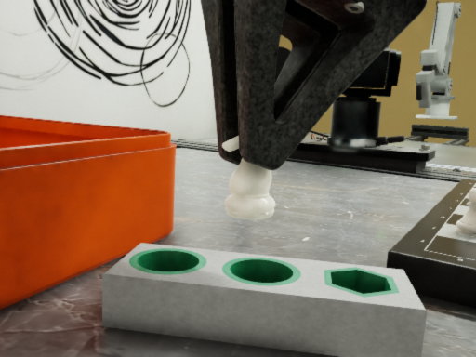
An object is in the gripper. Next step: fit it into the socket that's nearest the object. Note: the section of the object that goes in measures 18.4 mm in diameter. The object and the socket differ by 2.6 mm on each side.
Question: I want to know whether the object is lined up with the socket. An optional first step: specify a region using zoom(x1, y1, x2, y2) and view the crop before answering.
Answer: zoom(140, 150, 320, 330)
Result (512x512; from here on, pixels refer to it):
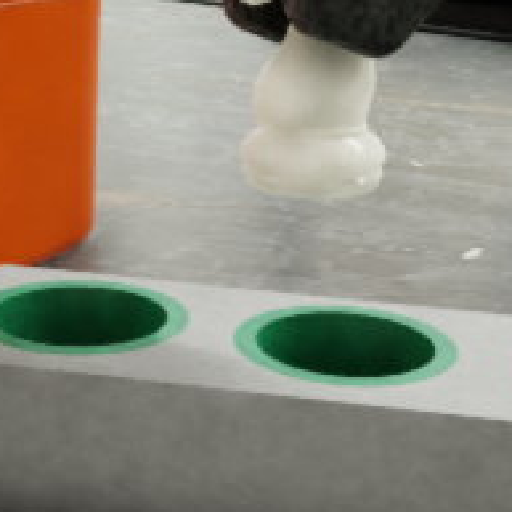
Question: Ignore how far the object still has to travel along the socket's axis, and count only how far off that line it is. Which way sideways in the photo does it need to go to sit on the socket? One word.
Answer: right
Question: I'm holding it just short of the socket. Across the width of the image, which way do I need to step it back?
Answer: To the right.
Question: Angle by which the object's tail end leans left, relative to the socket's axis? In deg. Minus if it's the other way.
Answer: 1.7
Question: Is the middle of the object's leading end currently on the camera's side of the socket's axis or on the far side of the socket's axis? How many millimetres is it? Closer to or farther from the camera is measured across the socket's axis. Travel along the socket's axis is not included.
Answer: Camera's side, 1 mm
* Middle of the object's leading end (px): (311, 182)
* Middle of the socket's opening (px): (345, 342)
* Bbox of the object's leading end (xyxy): [242, 167, 381, 200]
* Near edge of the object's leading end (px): (309, 199)
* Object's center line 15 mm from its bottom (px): (315, 67)
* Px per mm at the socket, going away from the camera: 2.7
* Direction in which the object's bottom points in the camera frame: [-0.03, 0.99, 0.16]
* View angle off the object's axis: 76.5°
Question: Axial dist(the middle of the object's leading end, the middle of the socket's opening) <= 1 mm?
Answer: No
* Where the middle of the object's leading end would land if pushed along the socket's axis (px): (302, 342)
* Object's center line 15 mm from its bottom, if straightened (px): (319, 68)
